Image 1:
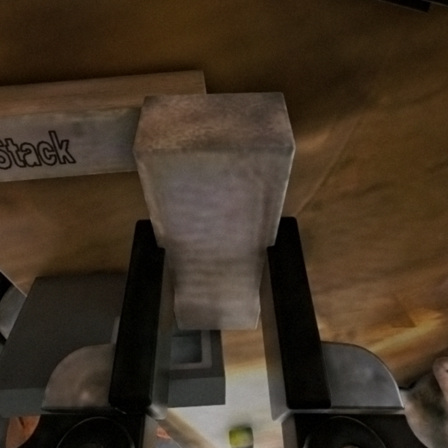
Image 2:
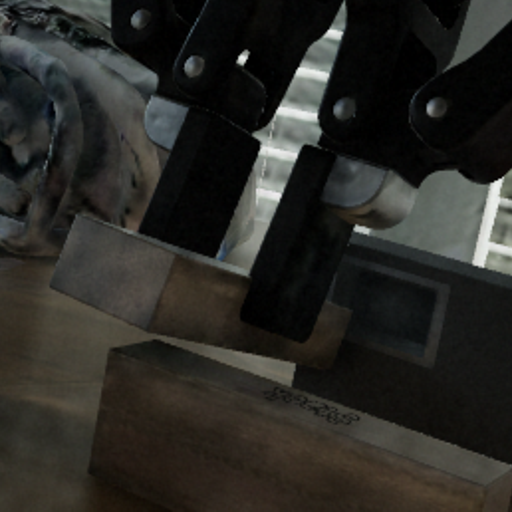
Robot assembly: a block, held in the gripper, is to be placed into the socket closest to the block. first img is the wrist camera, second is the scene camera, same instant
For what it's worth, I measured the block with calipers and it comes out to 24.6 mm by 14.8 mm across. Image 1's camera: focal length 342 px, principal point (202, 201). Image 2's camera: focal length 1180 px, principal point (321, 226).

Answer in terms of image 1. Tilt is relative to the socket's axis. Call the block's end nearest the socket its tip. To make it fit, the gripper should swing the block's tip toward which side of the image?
Left
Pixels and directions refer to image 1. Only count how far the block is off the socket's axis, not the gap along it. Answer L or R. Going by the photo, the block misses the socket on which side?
R
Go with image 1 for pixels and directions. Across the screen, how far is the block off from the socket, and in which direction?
19.2 mm to the right
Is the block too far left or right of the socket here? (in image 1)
right
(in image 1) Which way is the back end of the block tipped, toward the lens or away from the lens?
Toward the lens
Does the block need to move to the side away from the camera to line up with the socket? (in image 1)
No
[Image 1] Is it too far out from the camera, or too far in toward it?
Too far out from the camera, 7.1 mm.
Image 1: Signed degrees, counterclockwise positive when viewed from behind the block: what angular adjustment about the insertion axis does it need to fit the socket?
+4
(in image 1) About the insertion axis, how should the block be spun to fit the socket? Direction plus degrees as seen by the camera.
CCW 4°
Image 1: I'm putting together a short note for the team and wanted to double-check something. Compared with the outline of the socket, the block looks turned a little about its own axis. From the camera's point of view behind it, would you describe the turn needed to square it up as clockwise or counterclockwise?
Counterclockwise
